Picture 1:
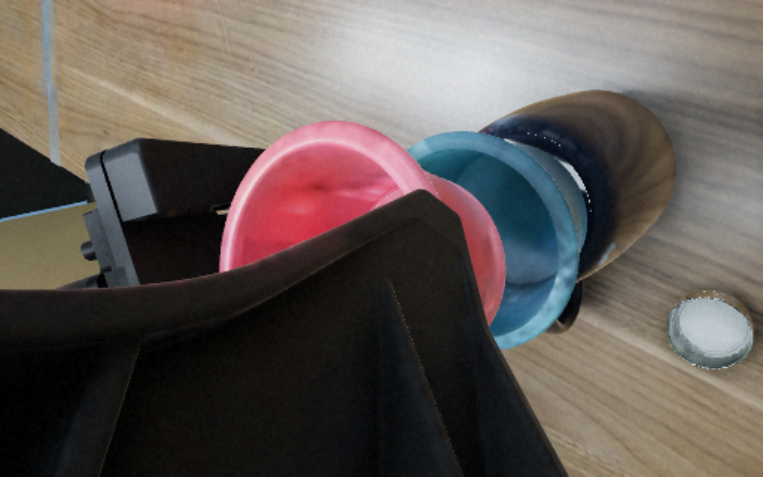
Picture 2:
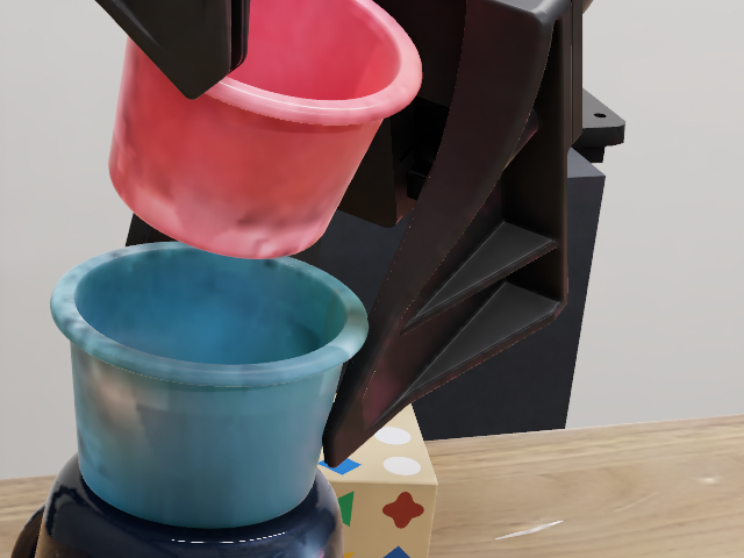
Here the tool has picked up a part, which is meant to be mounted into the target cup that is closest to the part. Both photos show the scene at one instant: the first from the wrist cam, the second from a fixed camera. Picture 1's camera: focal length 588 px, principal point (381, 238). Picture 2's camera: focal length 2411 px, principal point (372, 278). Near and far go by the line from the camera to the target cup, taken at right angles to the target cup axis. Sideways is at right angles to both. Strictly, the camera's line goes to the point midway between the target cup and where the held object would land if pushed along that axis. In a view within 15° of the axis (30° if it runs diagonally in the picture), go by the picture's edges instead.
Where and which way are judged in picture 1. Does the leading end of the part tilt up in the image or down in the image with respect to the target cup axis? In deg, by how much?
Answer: Down, 13 degrees
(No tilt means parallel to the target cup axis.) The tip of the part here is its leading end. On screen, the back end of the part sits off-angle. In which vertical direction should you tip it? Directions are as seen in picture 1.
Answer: Down
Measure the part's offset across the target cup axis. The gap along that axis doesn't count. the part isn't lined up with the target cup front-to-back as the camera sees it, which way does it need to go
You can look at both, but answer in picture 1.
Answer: back, away from the camera
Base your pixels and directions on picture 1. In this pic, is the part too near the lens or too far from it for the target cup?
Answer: Too near
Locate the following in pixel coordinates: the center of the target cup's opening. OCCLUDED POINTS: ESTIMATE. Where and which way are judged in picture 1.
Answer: (461, 246)
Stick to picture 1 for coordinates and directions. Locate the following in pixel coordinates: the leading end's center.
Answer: (423, 268)
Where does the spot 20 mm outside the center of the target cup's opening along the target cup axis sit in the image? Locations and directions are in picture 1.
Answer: (432, 263)
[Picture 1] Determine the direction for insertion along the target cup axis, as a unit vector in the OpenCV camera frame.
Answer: [0.56, -0.25, 0.79]
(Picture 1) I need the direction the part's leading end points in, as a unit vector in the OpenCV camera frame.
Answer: [0.59, 0.00, 0.81]
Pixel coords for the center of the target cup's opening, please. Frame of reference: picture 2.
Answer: (210, 303)
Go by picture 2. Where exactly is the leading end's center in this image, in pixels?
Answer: (217, 193)
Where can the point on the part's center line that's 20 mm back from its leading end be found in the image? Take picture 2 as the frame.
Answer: (241, 122)
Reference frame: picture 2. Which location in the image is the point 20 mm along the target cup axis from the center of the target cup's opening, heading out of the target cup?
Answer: (217, 226)
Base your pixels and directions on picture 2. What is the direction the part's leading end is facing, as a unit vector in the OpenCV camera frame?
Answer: [-0.30, 0.79, 0.53]
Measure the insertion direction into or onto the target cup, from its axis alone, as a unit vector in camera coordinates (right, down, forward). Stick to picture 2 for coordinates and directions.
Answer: [-0.11, 0.91, 0.40]
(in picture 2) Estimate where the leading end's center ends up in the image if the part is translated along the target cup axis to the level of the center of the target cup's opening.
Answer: (207, 307)
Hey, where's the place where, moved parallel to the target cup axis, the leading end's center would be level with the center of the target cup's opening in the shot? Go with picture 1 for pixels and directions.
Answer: (467, 242)
